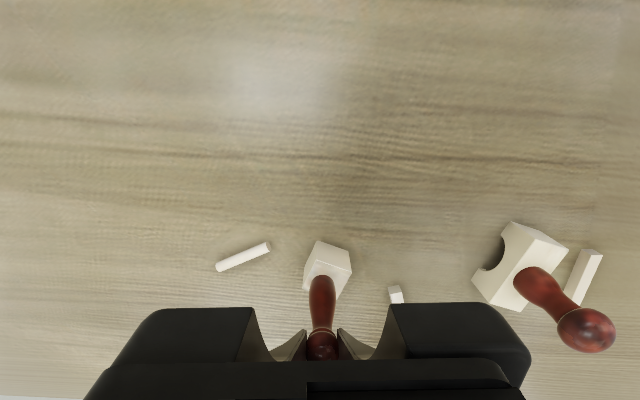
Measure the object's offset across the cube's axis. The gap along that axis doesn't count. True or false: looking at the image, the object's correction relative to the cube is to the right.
True
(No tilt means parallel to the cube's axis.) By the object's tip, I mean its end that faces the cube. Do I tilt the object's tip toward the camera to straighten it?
Yes.
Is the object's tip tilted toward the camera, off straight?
No.
